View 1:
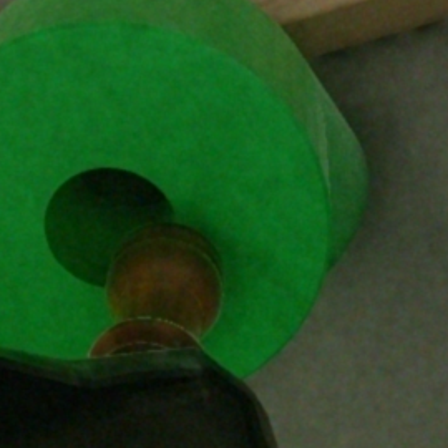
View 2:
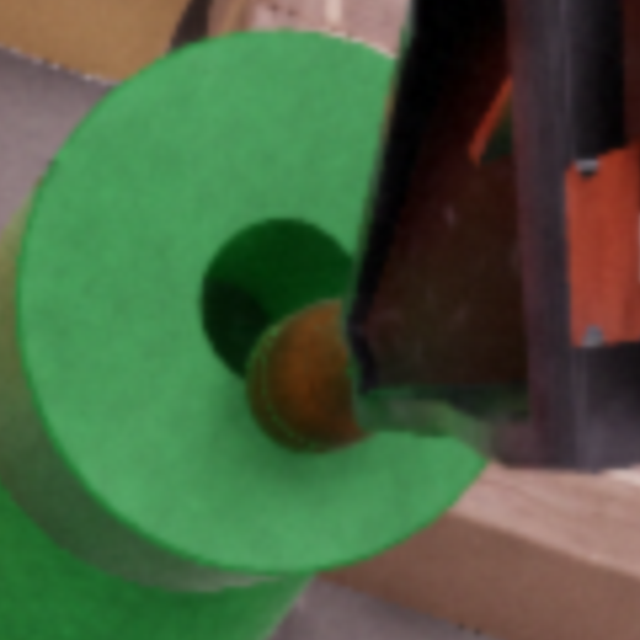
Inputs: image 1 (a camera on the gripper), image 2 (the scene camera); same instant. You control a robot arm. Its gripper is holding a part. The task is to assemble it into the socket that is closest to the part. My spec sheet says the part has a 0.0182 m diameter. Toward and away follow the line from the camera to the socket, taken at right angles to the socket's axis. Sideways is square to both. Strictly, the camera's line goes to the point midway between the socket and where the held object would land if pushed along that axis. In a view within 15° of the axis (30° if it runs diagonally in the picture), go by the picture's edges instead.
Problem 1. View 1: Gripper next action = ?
Move the part 10.3 mm left and 4.2 mm to the near side. Then guide it straight in.
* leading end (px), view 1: (167, 271)
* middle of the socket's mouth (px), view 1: (110, 229)
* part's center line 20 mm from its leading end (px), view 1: (155, 337)
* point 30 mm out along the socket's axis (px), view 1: (83, 326)
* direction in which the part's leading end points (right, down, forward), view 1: [0.18, -0.39, 0.90]
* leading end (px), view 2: (313, 385)
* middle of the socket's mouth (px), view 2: (282, 304)
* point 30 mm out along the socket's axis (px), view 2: (383, 240)
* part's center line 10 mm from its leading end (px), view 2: (345, 369)
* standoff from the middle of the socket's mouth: 1.8 mm
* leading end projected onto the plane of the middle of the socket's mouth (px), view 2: (307, 387)
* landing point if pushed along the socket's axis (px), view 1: (168, 266)
